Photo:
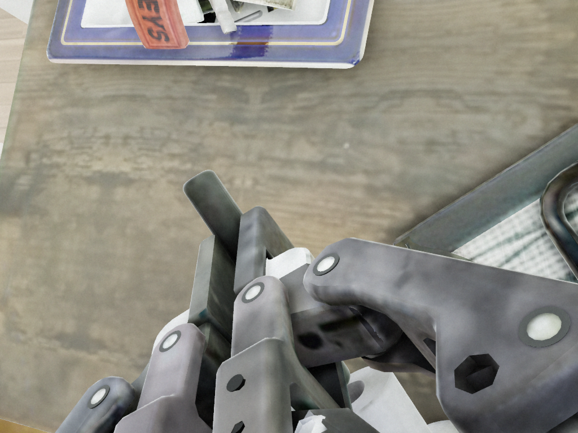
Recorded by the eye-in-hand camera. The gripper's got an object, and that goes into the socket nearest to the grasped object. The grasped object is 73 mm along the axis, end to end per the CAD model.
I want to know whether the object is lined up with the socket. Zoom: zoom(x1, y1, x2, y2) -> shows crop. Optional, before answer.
zoom(300, 333, 400, 433)
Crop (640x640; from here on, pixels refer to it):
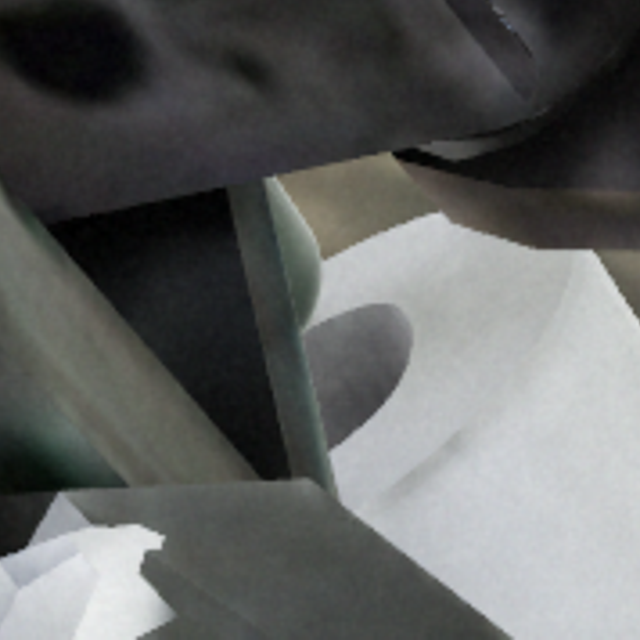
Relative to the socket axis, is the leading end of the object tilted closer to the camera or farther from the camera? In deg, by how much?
0°
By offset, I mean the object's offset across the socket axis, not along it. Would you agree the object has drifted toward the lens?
No
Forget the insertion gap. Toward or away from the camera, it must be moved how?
Toward the camera
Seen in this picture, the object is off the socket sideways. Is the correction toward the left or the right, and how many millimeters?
Toward the right, 0.8 mm
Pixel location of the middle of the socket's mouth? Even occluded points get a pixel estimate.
(304, 396)
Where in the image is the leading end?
(247, 343)
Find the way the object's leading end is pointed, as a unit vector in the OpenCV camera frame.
[0.56, 0.83, 0.05]
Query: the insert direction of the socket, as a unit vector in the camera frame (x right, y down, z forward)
[0.55, 0.84, 0.05]
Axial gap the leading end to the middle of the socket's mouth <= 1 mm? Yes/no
No
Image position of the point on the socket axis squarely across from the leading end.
(272, 347)
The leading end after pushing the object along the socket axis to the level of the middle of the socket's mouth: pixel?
(278, 391)
